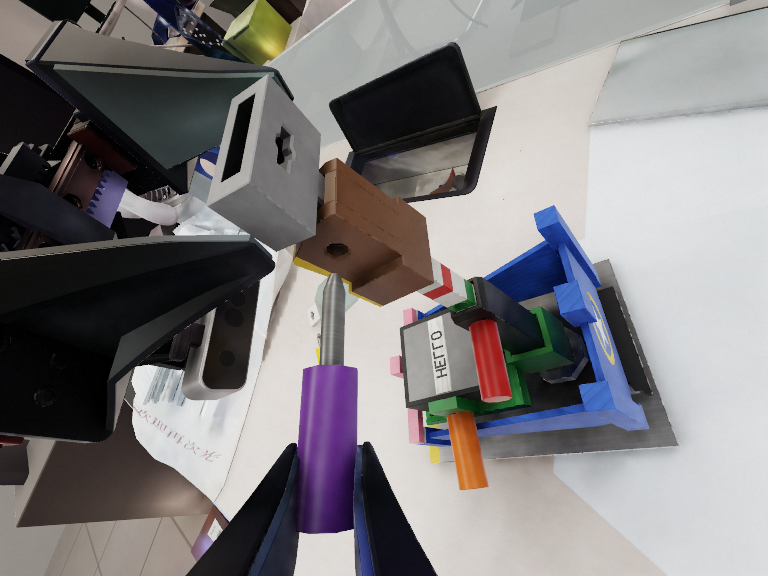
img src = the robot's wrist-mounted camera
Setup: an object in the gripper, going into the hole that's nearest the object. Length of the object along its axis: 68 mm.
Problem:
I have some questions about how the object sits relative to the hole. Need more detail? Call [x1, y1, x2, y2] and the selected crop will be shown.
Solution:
[260, 220, 420, 380]
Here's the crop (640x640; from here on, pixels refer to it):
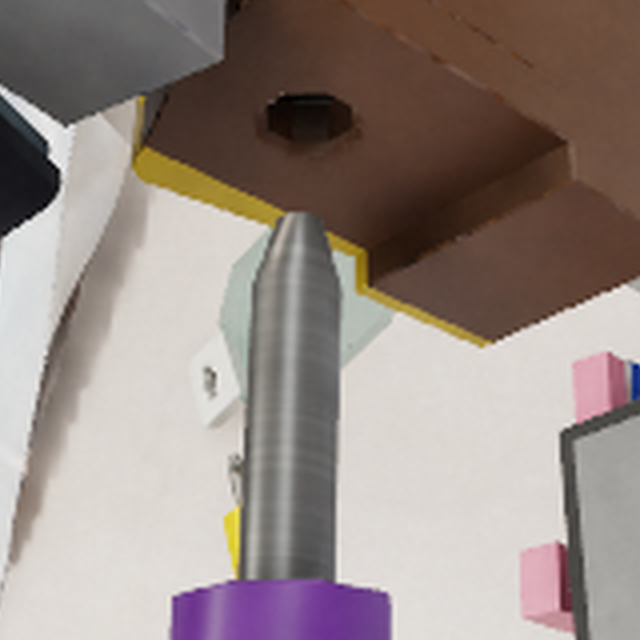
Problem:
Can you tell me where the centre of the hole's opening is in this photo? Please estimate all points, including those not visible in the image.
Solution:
(308, 124)
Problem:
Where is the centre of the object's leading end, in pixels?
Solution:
(299, 219)
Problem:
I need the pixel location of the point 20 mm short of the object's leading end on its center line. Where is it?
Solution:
(290, 464)
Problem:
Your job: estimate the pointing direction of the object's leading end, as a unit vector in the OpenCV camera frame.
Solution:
[-0.02, -0.92, 0.40]
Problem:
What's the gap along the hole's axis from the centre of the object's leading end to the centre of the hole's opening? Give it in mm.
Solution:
11 mm
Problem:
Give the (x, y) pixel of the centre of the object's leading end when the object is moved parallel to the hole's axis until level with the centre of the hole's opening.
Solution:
(301, 103)
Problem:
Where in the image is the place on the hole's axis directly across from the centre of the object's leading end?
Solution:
(306, 238)
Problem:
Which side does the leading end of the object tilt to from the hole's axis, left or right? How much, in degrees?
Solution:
1° right
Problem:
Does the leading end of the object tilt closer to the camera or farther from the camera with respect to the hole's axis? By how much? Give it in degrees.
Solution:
6° closer
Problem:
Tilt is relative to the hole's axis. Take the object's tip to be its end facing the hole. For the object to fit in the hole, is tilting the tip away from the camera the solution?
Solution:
Yes
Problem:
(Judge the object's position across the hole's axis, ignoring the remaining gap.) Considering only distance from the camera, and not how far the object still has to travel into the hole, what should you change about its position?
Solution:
Move it farther from the camera
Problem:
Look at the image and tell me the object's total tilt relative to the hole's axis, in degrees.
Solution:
6
